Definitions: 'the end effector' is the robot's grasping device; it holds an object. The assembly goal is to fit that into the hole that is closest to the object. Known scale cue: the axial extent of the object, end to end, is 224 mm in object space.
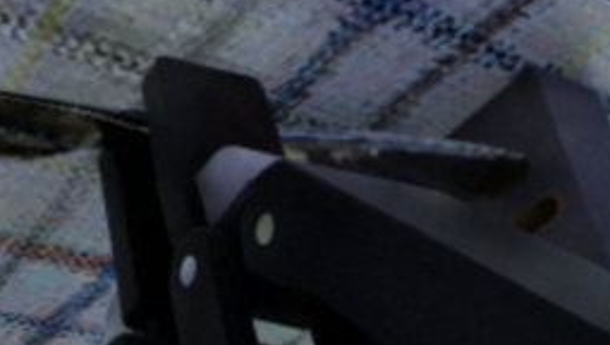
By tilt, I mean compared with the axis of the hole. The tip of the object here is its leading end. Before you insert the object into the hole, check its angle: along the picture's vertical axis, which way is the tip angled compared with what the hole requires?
Up
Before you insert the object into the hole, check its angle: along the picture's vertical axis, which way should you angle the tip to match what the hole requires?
Down
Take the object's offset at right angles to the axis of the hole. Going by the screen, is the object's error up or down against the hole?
The error is up on the screen.
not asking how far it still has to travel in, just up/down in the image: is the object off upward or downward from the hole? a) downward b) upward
b
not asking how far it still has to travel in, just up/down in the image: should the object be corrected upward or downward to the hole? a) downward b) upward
a
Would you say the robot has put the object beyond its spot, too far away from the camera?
Yes
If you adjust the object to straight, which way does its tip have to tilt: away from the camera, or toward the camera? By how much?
Toward the camera, 8 degrees
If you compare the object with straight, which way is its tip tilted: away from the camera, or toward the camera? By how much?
Away from the camera, 8 degrees
